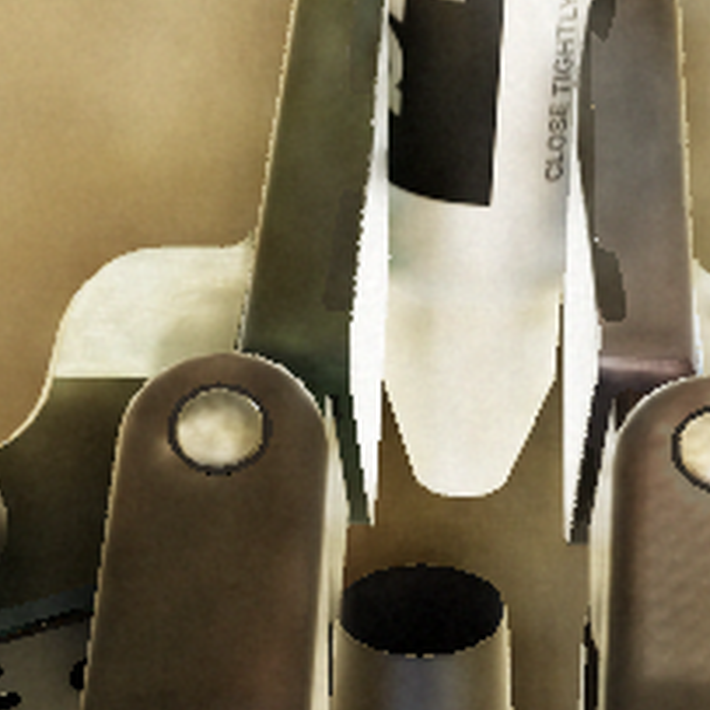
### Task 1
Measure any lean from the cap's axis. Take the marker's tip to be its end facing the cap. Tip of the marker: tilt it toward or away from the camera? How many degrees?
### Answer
Toward, 4°

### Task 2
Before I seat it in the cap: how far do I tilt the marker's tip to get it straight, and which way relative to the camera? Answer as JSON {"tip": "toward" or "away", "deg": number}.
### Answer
{"tip": "toward", "deg": 4}

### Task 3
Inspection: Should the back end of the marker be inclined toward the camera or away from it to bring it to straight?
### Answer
The back end should be inclined 4° away from the camera.

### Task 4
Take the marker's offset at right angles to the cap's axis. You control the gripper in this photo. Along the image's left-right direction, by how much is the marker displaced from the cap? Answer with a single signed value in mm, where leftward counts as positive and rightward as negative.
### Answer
-3.1 mm

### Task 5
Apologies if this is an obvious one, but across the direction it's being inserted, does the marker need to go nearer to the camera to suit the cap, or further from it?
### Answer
nearer

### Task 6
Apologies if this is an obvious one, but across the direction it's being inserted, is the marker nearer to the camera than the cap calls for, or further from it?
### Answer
further
